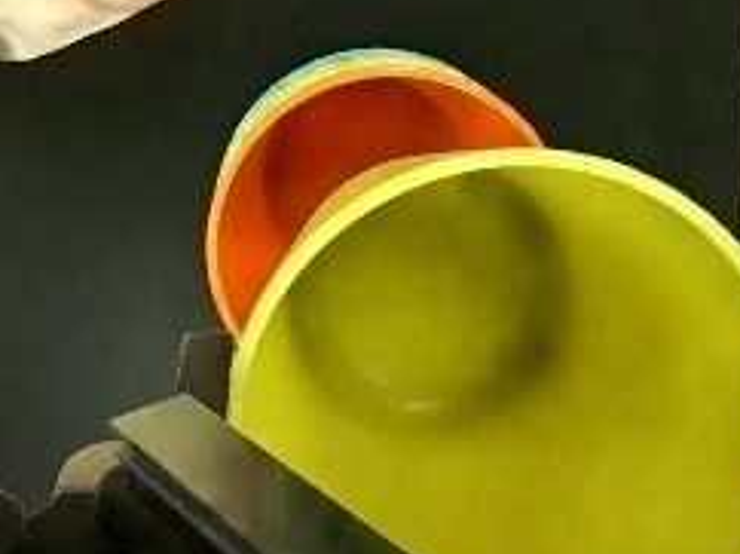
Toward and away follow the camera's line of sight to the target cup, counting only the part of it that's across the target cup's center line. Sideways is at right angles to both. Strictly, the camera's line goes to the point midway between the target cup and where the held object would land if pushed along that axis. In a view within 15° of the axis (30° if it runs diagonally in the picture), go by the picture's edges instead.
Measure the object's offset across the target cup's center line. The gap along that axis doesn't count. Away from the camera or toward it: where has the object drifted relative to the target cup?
Away from it
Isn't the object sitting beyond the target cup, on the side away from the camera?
Yes
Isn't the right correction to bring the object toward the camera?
Yes
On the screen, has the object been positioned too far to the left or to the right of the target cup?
It has been positioned too far to the right.
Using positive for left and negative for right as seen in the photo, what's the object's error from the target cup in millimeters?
-3 mm
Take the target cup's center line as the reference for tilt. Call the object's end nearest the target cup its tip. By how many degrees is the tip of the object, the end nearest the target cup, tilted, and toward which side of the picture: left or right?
2° to the left
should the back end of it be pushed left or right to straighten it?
left
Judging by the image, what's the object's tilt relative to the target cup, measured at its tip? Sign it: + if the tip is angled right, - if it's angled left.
-2°
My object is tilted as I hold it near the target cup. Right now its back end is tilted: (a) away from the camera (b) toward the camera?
b
